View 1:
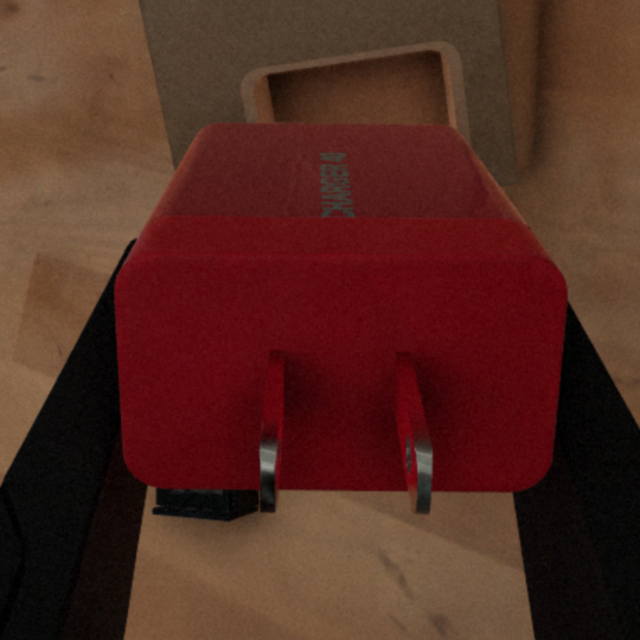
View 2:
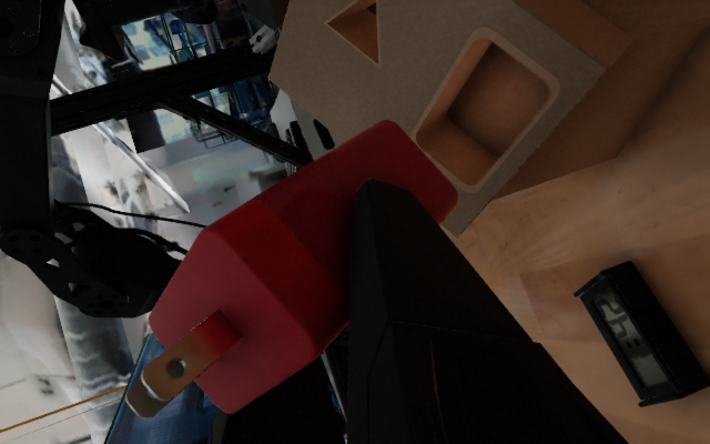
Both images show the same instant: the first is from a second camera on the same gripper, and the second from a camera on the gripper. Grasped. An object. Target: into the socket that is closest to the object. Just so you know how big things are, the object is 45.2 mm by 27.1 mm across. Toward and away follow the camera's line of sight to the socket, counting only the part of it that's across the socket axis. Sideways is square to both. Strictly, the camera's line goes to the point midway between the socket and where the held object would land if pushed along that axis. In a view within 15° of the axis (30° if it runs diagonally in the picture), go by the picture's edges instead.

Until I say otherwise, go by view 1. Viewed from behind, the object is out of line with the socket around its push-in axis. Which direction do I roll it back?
Counterclockwise
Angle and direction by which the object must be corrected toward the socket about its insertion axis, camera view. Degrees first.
10° counterclockwise
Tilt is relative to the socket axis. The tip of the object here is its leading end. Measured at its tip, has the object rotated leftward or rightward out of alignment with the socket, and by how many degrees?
Leftward, 4°
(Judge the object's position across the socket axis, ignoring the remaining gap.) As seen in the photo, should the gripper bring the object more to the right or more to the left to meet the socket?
It should bring it more to the right.
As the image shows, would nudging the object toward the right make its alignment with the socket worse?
No
